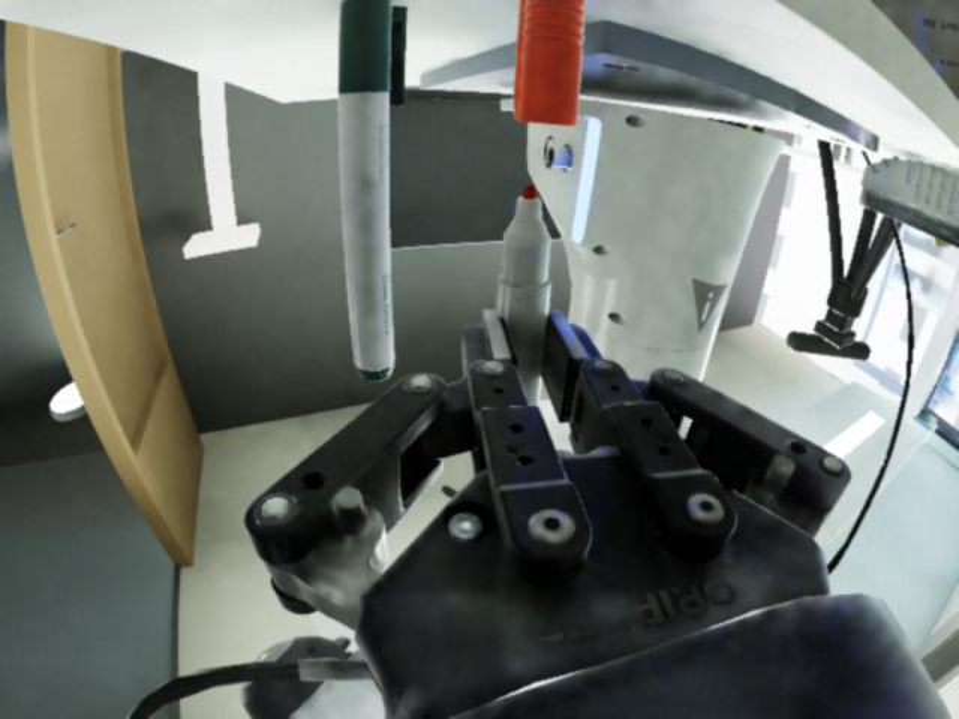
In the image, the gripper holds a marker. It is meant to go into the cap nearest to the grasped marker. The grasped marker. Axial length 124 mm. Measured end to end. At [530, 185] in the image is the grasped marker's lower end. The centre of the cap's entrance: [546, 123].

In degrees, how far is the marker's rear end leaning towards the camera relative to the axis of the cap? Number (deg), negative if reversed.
-1.6
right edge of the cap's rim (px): [573, 125]
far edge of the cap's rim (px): [546, 122]
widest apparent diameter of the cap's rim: 52 px
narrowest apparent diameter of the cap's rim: 1 px
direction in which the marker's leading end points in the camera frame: [0.02, -0.85, -0.53]
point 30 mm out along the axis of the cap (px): [540, 223]
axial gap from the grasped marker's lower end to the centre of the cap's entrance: 19.2 mm
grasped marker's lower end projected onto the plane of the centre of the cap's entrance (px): [533, 122]
